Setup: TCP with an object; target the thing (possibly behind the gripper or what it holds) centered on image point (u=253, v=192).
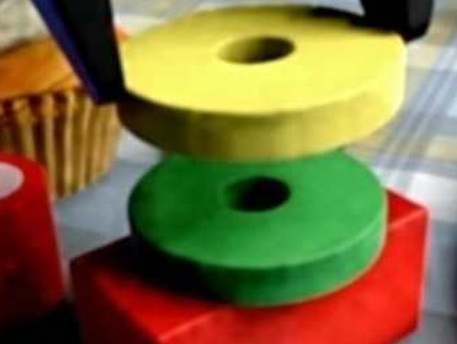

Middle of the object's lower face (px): (255, 96)
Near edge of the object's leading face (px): (257, 164)
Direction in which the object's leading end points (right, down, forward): [0.10, 0.84, 0.54]
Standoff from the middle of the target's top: 19 mm
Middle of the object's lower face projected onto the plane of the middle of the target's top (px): (258, 201)
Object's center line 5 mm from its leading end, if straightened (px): (254, 66)
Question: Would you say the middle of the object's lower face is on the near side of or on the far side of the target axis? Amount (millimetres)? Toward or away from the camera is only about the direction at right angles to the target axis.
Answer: Near side, 3 mm
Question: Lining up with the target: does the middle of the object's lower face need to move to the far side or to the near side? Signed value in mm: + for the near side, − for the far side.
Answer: -3
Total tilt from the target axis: 0°
